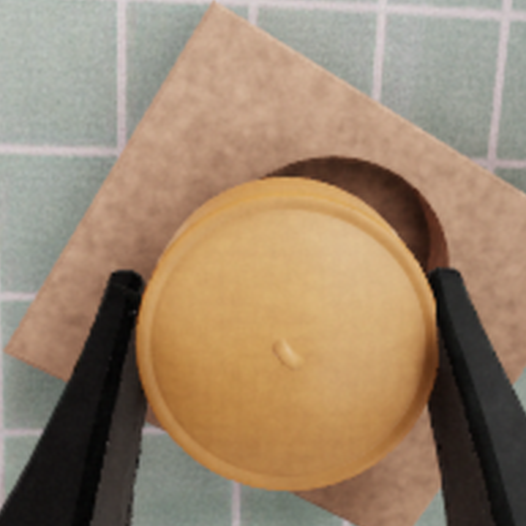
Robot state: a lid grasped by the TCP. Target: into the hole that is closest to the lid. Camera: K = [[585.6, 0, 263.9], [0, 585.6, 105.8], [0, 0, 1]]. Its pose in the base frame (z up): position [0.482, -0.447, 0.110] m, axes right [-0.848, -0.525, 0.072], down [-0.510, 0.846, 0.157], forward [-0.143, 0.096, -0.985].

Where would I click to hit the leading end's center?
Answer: (284, 309)

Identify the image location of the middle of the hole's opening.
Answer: (329, 276)

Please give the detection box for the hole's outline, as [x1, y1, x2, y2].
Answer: [205, 156, 449, 388]

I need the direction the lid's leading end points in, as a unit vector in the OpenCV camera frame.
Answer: [0.00, -0.06, 1.00]

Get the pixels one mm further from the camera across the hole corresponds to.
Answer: 3.6

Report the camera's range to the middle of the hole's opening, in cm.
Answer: 15.7 cm

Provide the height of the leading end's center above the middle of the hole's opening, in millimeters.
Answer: 14.6

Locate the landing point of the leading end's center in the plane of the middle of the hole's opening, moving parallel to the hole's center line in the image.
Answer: (278, 280)

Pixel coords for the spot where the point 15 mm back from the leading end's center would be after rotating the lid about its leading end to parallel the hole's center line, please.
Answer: (292, 346)

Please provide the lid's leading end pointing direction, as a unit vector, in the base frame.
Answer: [-0.11, 0.05, -0.99]

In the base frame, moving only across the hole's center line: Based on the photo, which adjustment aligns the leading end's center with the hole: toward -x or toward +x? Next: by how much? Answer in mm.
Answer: 10.5 mm -x

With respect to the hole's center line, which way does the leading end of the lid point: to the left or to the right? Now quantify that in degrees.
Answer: 2° right

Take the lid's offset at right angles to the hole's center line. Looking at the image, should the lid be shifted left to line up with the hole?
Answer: No

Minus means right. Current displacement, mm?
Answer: 12.7 mm

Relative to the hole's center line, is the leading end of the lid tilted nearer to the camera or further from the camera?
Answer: further
